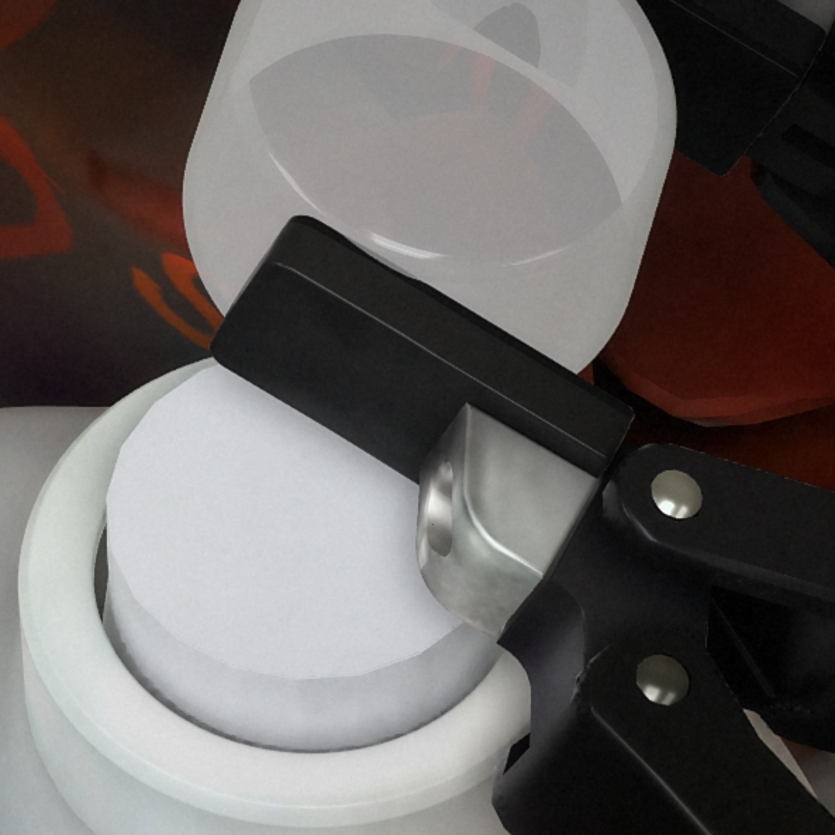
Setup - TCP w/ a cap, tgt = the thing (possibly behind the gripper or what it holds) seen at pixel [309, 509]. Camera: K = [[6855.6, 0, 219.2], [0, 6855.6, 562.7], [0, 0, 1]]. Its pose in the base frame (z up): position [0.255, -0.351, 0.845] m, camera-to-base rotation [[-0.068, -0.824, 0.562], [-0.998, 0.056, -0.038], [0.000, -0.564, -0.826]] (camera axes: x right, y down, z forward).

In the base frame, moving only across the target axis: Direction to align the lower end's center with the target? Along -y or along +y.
+y
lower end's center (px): (410, 220)

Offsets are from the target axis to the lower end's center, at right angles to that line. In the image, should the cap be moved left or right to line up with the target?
Left

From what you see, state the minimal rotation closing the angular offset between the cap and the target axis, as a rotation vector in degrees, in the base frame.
[-8, 6, 0]

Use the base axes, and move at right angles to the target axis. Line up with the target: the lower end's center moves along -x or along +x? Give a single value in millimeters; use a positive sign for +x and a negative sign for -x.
-23.2
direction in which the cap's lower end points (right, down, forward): [-0.15, 0.48, 0.86]
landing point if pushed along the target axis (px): (407, 315)
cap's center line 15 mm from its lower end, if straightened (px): (414, 127)

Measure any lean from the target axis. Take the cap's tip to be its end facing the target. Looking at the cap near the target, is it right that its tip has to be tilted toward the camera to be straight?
Yes

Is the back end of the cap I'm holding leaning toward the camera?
Yes.

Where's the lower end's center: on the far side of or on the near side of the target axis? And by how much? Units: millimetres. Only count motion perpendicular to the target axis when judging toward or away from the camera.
far side, 24.3 mm

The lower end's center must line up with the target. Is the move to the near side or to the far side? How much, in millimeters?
near side, 24.3 mm
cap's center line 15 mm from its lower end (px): (437, 139)

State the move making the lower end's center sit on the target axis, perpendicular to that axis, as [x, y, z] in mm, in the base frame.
[-23.2, 11.6, 0.0]
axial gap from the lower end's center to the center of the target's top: 15.8 mm
